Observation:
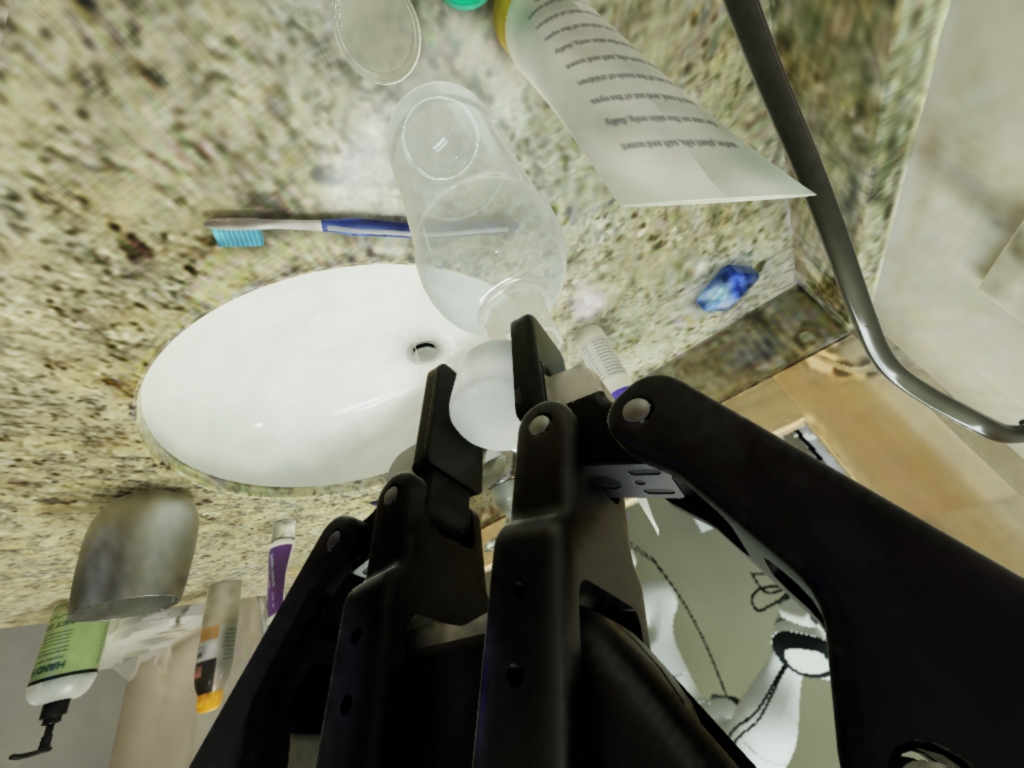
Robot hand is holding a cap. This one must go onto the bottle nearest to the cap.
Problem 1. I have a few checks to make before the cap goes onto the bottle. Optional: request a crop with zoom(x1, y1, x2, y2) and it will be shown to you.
zoom(400, 250, 630, 480)
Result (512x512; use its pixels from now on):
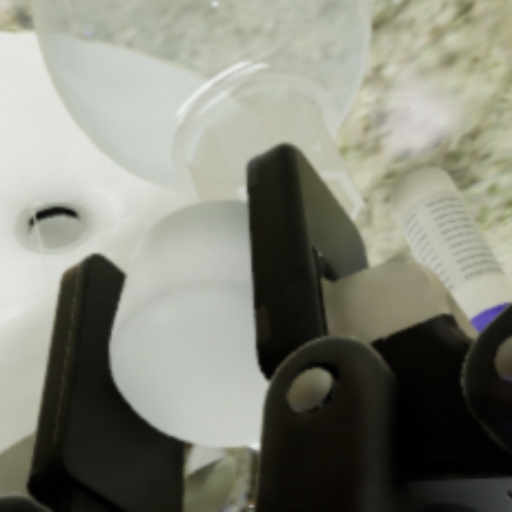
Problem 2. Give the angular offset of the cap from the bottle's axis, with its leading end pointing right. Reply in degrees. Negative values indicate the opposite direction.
13
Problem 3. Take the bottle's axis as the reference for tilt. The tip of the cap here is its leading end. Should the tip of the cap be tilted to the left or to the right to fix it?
The tip should be tilted to the left.
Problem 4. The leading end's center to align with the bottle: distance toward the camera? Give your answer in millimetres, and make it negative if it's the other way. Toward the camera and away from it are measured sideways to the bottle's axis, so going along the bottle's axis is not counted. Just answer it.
-3.4
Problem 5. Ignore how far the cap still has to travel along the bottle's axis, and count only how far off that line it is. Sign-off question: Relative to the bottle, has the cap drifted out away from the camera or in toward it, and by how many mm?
In toward the camera, 3.4 mm
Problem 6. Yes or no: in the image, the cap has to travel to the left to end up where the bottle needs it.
No
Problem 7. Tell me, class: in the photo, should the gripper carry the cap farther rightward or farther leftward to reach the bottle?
It should carry it farther rightward.
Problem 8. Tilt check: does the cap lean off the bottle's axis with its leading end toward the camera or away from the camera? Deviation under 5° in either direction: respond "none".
away
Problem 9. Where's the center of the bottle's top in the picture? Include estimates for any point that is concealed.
(291, 224)
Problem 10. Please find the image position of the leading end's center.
(229, 287)
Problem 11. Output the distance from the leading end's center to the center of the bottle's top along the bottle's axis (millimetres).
8.9 mm
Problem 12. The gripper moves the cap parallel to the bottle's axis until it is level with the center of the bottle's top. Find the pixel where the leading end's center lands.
(212, 239)
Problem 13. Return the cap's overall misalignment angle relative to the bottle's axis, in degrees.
28°
